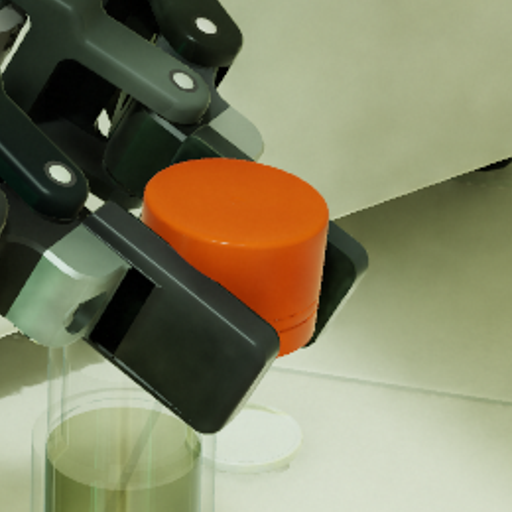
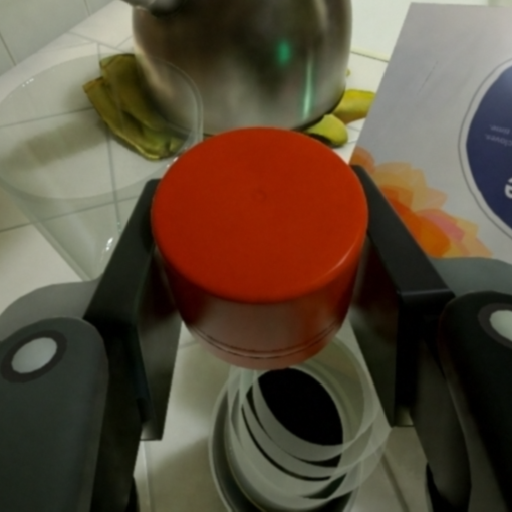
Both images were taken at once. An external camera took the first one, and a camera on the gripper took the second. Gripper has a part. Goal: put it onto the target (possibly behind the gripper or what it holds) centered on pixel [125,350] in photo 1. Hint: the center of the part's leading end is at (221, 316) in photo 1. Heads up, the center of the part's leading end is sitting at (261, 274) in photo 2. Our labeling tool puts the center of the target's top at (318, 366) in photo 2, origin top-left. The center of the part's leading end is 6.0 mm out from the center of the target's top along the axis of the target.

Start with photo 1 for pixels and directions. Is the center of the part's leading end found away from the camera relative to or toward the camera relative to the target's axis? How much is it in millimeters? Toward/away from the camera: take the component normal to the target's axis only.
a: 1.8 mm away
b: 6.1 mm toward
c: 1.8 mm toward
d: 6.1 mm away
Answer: a

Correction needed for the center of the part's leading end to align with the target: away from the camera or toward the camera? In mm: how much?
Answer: toward, 1.8 mm

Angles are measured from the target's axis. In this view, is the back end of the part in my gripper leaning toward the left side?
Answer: No

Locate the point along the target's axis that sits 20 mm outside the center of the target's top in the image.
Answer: (127, 247)

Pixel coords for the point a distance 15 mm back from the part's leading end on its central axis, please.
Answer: (232, 239)

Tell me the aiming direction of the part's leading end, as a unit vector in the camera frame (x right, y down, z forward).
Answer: [-0.13, 0.89, 0.44]

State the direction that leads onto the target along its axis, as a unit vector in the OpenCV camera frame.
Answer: [-0.04, 0.88, 0.47]

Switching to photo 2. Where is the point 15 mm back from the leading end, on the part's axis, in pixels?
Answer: (258, 225)

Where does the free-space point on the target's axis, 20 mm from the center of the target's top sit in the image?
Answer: (338, 324)

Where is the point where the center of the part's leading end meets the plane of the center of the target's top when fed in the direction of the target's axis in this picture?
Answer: (260, 288)

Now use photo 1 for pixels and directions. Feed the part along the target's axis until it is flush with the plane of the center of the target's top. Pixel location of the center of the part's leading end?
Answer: (220, 347)
